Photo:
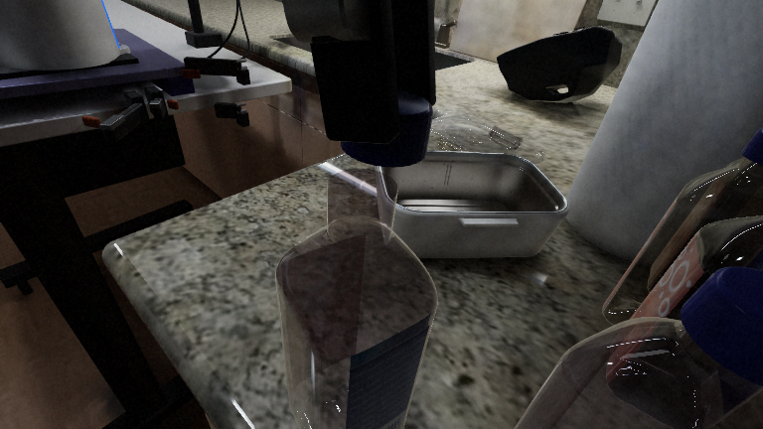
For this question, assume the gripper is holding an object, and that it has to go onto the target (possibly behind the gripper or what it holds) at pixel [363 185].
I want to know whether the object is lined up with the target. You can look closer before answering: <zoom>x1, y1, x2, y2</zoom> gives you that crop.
<zoom>310, 90, 460, 240</zoom>
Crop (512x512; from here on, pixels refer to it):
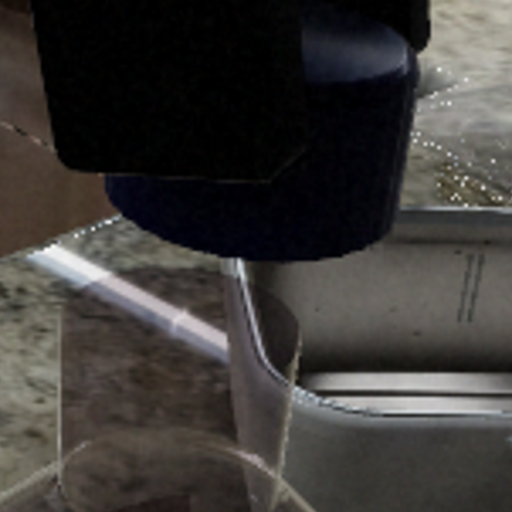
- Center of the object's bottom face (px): (251, 190)
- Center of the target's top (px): (181, 325)
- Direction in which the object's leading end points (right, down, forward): [-0.11, 0.80, 0.58]
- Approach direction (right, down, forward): [-0.09, 0.81, 0.59]
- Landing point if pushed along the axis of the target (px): (240, 295)

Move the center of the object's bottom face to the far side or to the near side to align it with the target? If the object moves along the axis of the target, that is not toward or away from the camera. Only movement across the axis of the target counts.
Near side

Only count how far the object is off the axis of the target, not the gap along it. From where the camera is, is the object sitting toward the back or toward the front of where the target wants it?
back

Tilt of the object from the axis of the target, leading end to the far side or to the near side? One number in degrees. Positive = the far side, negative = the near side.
0
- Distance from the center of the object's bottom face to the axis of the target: 9.6 mm
